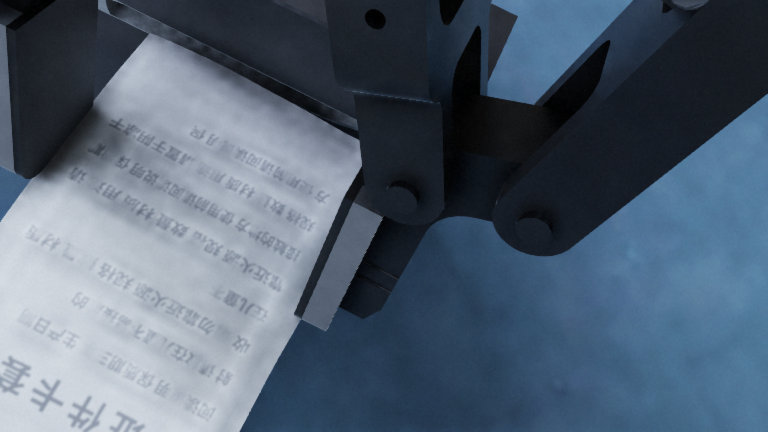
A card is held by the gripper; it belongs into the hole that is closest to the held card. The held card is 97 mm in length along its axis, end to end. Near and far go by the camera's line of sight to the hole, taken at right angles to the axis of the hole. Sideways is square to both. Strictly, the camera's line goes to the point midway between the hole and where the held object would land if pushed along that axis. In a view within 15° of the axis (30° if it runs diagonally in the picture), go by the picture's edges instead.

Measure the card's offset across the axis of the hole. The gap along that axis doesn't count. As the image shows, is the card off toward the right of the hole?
Yes

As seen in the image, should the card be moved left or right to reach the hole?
Left

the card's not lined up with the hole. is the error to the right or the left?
to the right
